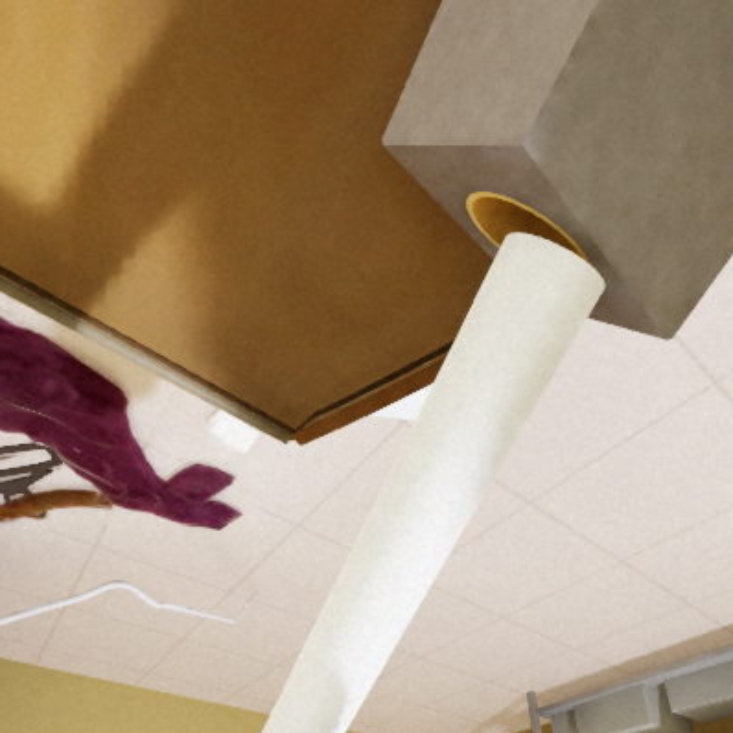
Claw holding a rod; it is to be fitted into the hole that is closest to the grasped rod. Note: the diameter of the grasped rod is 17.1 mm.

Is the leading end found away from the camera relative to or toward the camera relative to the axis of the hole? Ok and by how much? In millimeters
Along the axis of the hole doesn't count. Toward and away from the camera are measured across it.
Toward, 7.2 mm

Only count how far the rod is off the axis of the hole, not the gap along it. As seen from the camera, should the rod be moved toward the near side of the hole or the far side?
far

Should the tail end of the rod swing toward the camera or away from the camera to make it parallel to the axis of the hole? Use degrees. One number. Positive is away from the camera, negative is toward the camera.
-1

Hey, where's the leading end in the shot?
(554, 264)

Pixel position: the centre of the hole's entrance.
(528, 241)

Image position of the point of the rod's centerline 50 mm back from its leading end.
(400, 549)

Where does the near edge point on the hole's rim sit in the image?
(539, 217)

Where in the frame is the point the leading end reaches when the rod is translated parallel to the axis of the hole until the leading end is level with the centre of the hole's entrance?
(565, 245)

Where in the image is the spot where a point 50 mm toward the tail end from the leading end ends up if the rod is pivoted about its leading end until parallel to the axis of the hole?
(387, 543)

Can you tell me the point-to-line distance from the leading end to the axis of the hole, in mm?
9.0 mm
